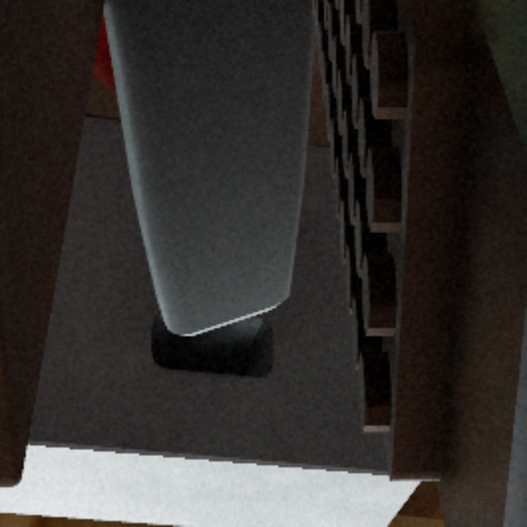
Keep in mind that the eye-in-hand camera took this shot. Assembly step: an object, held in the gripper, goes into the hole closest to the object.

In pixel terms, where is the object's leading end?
(223,299)

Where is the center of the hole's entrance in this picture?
(213,342)

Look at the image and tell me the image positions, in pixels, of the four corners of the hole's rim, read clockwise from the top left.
(152,306), (273,319), (274,379), (150,367)

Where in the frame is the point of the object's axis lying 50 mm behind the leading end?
(216,130)

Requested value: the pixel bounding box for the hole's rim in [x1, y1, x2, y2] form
[150, 306, 274, 379]

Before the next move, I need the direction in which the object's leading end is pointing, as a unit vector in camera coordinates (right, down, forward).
[-0.02, 0.40, 0.92]

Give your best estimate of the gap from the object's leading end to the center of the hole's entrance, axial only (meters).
0.030 m

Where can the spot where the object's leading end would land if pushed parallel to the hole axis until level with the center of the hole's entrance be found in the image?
(176,414)

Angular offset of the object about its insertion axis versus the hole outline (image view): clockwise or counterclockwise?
counterclockwise

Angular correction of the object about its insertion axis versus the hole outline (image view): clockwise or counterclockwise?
clockwise

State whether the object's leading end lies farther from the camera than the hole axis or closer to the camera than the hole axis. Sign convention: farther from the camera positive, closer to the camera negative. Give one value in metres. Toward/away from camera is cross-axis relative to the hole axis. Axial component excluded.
-0.012

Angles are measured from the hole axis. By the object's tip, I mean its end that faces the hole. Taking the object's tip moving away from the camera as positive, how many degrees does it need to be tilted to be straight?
-17°

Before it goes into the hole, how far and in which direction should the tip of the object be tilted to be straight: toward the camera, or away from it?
17° toward the camera

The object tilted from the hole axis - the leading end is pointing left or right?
Right
